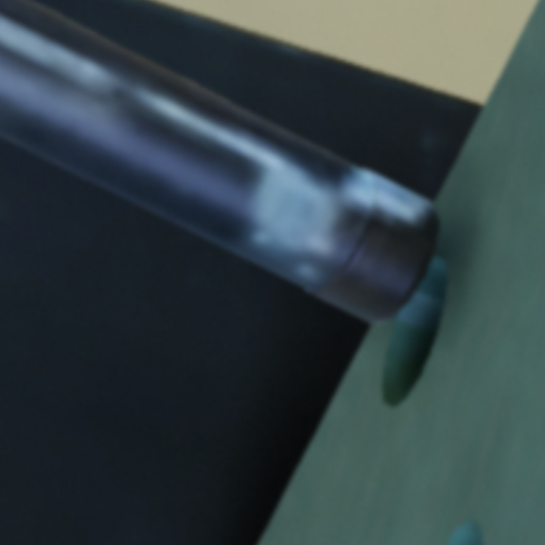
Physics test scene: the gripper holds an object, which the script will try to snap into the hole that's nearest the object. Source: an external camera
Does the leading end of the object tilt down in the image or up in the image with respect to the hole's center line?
down
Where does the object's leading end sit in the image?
(405, 264)
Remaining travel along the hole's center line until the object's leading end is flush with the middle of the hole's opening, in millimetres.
3 mm
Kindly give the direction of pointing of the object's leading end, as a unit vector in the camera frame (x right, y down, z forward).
[0.82, 0.44, 0.37]
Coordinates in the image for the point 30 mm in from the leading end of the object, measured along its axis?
(91, 106)
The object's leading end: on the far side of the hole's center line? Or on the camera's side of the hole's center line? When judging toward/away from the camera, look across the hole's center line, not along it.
camera's side
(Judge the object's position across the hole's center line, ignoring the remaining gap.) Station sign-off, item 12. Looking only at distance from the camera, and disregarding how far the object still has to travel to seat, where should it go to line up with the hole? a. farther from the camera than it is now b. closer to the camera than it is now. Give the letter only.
a
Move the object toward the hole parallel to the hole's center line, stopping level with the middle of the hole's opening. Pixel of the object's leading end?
(442, 277)
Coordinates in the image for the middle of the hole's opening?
(414, 332)
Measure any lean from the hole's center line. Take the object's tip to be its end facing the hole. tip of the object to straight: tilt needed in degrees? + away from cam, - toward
-7.3°
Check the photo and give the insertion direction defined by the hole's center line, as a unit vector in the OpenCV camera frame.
[0.91, 0.32, 0.26]
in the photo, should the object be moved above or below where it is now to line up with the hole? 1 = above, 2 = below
2
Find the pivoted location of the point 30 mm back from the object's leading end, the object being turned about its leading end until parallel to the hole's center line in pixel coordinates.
(60, 148)
